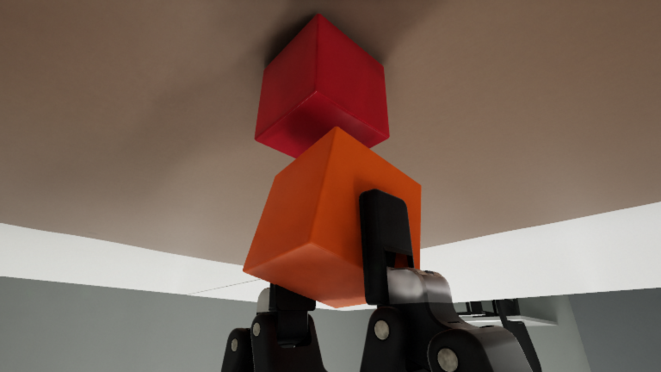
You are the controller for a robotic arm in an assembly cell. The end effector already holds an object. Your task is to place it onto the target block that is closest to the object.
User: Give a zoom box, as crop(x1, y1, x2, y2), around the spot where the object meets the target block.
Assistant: crop(170, 0, 530, 360)
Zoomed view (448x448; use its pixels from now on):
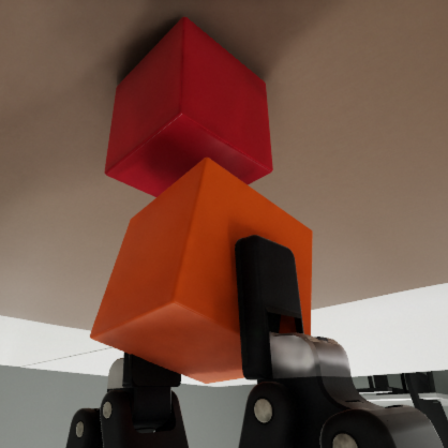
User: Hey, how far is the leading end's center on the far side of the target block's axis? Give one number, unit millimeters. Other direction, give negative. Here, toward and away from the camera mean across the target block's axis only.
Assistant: 1
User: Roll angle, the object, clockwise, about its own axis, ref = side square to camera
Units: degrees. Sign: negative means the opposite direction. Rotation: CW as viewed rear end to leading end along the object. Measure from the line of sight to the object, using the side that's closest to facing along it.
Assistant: 33
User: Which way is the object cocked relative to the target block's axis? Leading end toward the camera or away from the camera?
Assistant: Away
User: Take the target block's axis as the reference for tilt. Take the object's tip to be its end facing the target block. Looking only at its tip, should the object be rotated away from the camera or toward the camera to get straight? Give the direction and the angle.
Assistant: Toward the camera, 9°
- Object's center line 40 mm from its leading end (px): [198, 324]
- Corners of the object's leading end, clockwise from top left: [129, 218], [206, 154], [313, 230], [224, 271]
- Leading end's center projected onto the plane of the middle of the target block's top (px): [216, 175]
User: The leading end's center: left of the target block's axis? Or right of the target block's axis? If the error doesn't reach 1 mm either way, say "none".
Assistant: Right
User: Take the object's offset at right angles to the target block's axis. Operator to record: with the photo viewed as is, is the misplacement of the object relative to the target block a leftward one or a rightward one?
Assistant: Rightward
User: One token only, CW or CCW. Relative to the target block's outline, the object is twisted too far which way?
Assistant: CCW
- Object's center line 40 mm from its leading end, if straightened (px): [218, 332]
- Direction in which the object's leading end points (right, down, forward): [0.18, -0.80, 0.57]
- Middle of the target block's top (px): [187, 174]
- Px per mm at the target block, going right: 2.5
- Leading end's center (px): [217, 223]
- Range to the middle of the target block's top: 15.8 cm
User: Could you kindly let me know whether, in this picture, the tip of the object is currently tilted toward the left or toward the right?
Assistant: The tip is tilted toward the right.
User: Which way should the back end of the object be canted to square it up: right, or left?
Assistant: It should be canted right.
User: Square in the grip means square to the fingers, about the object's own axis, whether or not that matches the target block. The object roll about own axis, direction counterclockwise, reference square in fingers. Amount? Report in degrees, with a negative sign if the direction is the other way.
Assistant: 8
